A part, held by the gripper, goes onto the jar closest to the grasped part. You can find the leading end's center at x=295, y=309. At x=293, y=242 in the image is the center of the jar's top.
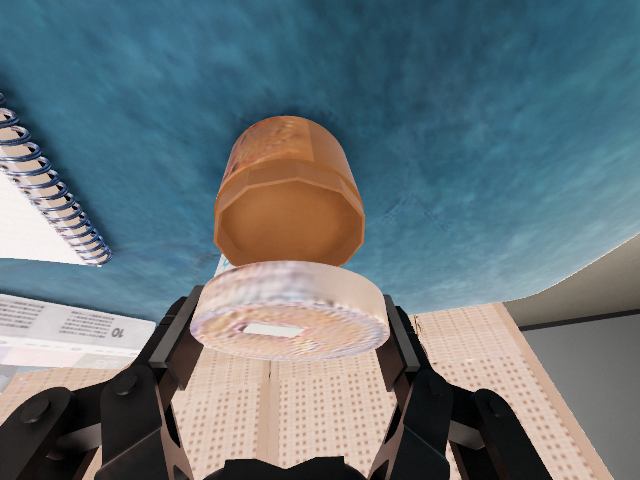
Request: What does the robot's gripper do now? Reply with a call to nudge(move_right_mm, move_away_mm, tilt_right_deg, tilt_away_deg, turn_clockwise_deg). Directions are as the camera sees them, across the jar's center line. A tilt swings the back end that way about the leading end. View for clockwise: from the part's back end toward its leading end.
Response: nudge(0.1, -16.1, 6, -1, 0)
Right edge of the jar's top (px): x=365, y=239
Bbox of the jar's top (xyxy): [213, 177, 365, 280]
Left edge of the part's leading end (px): x=206, y=307
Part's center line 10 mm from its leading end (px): x=294, y=330
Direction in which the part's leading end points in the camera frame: [-0.01, -0.76, 0.65]
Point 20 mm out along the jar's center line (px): x=294, y=275
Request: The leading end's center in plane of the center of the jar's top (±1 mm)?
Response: No
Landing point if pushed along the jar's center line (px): x=293, y=260
